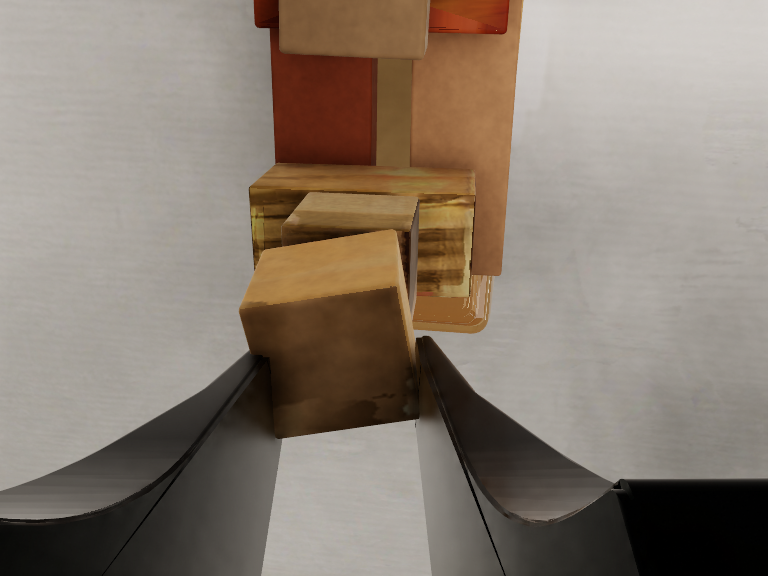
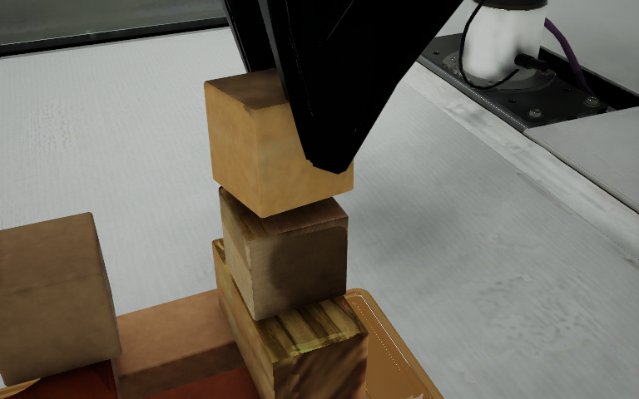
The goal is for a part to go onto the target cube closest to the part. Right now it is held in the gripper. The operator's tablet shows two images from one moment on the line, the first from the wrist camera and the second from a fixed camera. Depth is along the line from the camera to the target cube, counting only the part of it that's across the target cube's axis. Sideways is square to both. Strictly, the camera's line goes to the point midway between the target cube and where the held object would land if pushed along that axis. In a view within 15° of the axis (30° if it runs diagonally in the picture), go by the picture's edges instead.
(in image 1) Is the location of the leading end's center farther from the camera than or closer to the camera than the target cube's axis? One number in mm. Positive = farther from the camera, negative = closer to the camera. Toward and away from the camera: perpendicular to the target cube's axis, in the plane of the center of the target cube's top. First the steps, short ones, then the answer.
Image 1: leading end at (341, 298), target cube at (345, 289)
Image 2: leading end at (281, 185), target cube at (281, 199)
Let g be the gap along the axis, d the offset away from image 1's camera, and s the offset to the right in image 1
s ≈ 0.0 mm
In image 1 it looks 2.3 mm out along the axis: 0.41 g + 0.91 d = 2.3
In image 2 it looks 3.9 mm out along the axis: 0.83 g - 0.02 d + 0.55 s = 3.9
Solving: g = 4.7 mm, d = 0.4 mm
Answer: 0.4
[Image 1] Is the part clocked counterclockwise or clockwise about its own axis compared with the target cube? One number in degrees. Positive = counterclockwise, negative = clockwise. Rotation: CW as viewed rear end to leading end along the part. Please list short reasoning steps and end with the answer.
Across its leading end, its midline runs from (277, 308) to (406, 288)
Matched to the target cube, that would run from (275, 298) to (407, 299)
So it's rolled about 10° counterclockwise
Answer: 10
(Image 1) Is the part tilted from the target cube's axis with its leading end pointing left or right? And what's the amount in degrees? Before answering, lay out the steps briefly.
Leading end at (341, 298)
20 mm back along its center line: (336, 343)
If it were straight, that would be at (324, 339)
The difference has a component of 12.1 px right
At about 5.15 px/mm, that's 12.1 / 5.15 = 2.3 mm
Its rear end leans asin(2.3 / 20) = 7° that way, so its leading end points left
Answer: 7 degrees left
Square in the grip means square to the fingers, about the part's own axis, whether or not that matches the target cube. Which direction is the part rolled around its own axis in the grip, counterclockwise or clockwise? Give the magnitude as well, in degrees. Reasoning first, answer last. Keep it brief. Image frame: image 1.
Across its leading end, its midline runs from (277, 308) to (406, 288)
Square in the fingers, that would run from (275, 299) to (407, 298)
So it's rolled about 9° counterclockwise
Answer: 9 degrees counterclockwise
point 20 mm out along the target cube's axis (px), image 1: (329, 327)
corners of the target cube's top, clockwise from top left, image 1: (279, 224), (411, 230), (408, 350), (284, 343)
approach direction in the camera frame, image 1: [0.11, -0.38, 0.92]
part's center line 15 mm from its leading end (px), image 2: (279, 134)
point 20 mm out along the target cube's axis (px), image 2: (278, 136)
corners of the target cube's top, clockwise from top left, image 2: (216, 185), (309, 164), (350, 215), (247, 241)
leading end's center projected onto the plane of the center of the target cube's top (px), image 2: (282, 199)
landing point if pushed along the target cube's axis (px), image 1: (344, 290)
